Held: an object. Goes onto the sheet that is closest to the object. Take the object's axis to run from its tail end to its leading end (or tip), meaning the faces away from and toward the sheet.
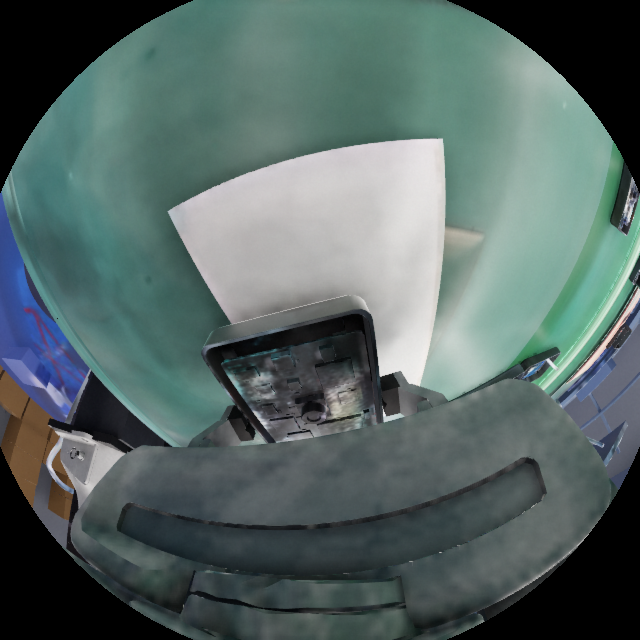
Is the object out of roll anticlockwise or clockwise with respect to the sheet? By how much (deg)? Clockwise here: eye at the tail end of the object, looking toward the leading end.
0 degrees
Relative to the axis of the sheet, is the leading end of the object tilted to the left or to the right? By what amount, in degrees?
2 degrees right
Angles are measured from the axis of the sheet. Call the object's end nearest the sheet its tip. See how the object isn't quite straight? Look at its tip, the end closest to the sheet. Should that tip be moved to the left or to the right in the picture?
Left
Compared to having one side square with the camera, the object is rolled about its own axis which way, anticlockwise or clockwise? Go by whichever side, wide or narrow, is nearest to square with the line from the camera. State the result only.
Anticlockwise
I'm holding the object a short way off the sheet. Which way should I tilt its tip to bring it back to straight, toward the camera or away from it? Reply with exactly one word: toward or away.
toward
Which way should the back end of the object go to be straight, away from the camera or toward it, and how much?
Away from the camera, 11 degrees.
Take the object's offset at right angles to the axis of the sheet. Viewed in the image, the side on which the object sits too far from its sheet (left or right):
Left
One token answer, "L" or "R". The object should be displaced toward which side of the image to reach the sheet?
R
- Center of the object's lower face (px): (312, 394)
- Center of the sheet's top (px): (352, 357)
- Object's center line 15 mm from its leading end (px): (313, 414)
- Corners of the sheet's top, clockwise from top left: (165, 208), (443, 138), (415, 406), (312, 433)
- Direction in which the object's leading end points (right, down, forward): [-0.07, -0.53, 0.85]
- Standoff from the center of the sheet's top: 22 mm
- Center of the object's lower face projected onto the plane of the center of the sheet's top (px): (308, 365)
